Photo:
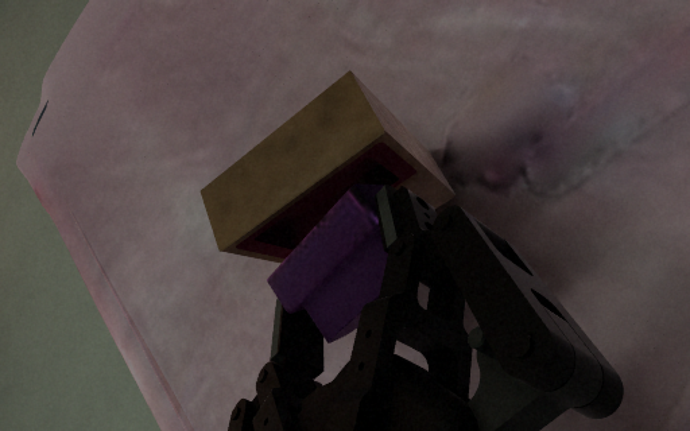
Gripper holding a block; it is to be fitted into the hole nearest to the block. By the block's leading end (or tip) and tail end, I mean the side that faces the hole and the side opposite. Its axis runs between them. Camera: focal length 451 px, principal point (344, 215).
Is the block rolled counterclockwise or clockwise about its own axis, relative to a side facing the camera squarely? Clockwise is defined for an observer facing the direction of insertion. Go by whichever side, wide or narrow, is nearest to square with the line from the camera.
Counterclockwise
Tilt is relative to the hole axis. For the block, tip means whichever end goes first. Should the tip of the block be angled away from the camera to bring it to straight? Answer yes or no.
yes
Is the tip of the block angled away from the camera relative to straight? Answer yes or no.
no
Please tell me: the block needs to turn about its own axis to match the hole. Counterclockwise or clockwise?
Clockwise
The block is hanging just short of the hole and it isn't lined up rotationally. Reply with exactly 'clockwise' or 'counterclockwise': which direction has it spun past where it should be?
counterclockwise
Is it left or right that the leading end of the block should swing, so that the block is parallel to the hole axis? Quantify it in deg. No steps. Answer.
Right, 11°
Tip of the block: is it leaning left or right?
Left.
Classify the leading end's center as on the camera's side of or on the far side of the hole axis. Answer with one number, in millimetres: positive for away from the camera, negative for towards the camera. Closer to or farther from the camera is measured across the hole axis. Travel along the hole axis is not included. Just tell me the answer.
0.6
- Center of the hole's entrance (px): (327, 208)
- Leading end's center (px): (327, 233)
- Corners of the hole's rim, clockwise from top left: (252, 239), (369, 156), (400, 179), (295, 250)
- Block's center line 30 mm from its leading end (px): (367, 287)
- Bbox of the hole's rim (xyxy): [252, 156, 400, 250]
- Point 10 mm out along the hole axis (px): (336, 227)
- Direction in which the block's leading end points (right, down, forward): [-0.57, -0.75, 0.34]
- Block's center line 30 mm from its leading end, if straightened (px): (354, 293)
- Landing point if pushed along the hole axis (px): (319, 213)
